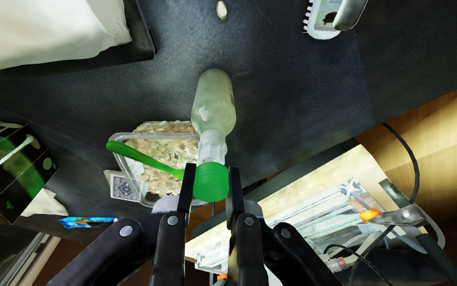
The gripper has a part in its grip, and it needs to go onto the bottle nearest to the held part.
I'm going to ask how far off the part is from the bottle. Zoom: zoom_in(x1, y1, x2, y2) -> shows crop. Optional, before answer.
zoom_in(150, 110, 250, 210)
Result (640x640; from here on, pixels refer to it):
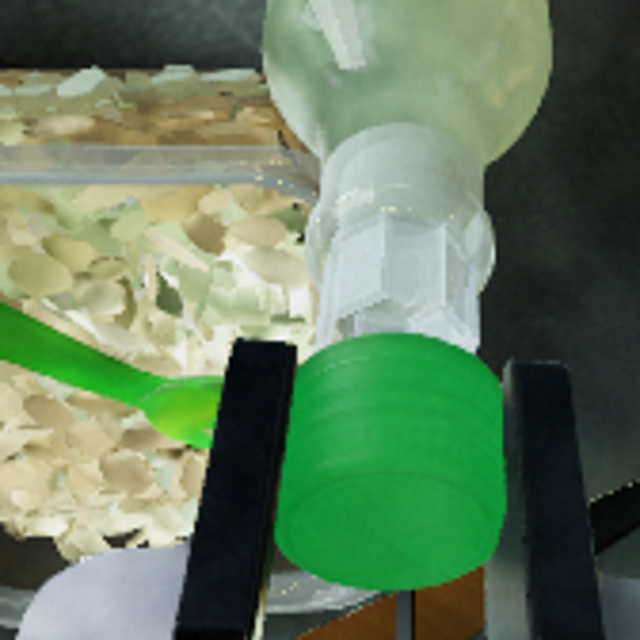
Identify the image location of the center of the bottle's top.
(395, 350)
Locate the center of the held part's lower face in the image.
(393, 396)
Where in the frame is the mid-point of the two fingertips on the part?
(395, 416)
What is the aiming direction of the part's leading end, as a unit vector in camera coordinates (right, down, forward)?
[-0.05, -0.67, 0.74]
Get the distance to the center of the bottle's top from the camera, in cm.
14.1 cm
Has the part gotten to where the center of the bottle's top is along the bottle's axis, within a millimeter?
no
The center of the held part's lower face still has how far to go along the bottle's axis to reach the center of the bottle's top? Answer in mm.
8.7 mm
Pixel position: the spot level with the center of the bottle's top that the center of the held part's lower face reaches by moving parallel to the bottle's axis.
(395, 340)
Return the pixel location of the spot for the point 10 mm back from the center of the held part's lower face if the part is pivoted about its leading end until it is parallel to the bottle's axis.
(390, 467)
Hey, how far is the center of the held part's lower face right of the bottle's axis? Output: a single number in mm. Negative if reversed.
-0.1
